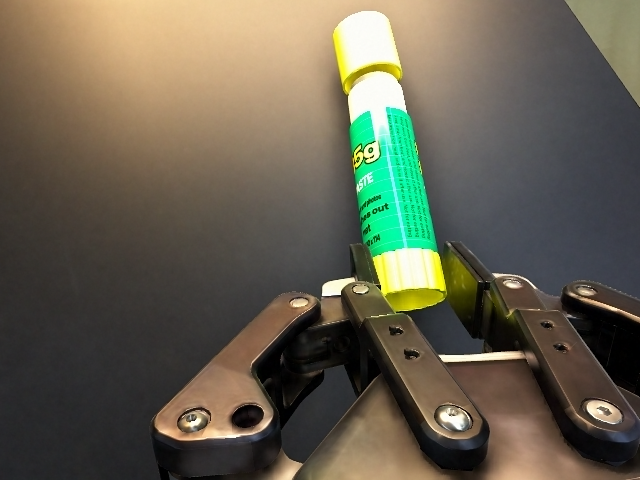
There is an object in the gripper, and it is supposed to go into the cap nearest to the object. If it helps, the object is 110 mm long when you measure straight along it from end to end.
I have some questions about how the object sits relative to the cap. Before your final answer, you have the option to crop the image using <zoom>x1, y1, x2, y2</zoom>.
<zoom>190, 30, 490, 330</zoom>
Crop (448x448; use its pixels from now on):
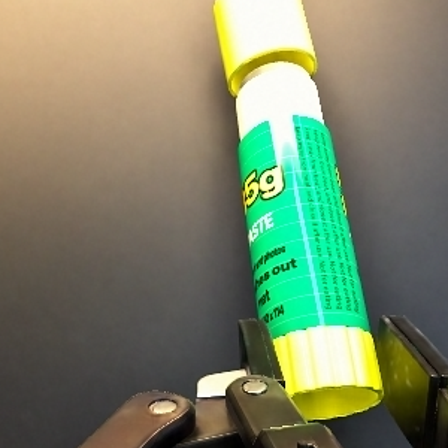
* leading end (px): [274, 89]
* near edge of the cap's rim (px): [266, 53]
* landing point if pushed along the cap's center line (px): [272, 80]
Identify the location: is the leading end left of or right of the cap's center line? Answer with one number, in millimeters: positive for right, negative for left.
-0.2
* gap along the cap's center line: 3.7 mm
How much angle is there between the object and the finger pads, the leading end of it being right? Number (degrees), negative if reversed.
-2
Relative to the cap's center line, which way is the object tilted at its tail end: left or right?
left
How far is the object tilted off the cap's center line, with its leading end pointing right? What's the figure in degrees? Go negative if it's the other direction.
3
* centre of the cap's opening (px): [272, 77]
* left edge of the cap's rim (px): [232, 89]
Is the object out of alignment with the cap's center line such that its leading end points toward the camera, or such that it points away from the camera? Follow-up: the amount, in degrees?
away, 12°
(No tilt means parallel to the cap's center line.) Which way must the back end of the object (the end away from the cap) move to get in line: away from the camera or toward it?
Away from the camera
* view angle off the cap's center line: 58°
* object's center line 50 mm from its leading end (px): [294, 214]
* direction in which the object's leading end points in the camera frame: [-0.07, -0.90, 0.43]
